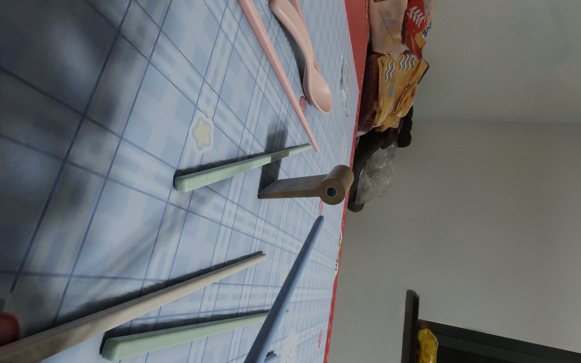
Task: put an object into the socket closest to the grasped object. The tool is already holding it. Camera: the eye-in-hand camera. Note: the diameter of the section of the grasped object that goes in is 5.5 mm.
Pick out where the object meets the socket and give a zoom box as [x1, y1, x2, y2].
[270, 170, 370, 270]
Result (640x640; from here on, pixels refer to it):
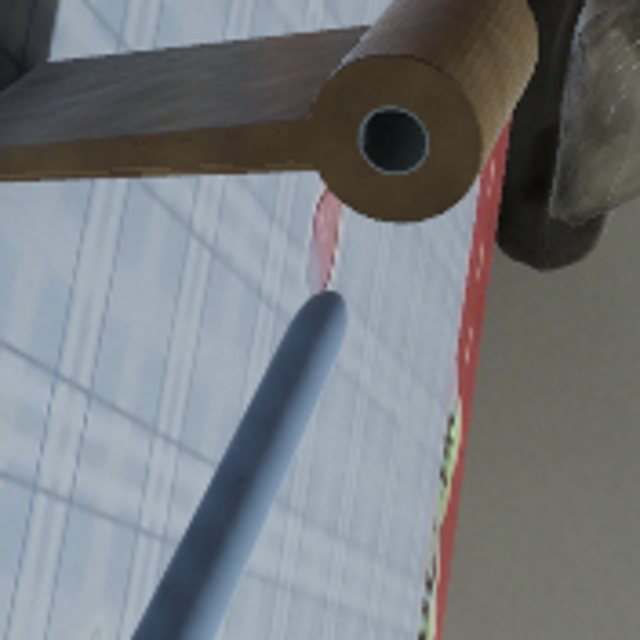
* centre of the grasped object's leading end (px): (334,295)
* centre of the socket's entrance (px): (393,141)
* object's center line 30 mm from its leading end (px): (238,501)
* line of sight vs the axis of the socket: 23 degrees
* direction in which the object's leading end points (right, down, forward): [0.34, -0.47, 0.81]
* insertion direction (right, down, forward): [0.33, -0.29, 0.90]
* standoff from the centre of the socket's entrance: 36.4 mm
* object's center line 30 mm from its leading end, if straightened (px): (243,442)
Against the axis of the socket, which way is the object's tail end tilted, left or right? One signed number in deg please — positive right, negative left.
-1
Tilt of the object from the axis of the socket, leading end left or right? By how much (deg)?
right, 1 degree
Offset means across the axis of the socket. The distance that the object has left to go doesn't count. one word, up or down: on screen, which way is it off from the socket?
down
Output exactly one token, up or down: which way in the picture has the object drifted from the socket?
down
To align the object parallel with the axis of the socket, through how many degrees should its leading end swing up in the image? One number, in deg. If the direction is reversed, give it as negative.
-11
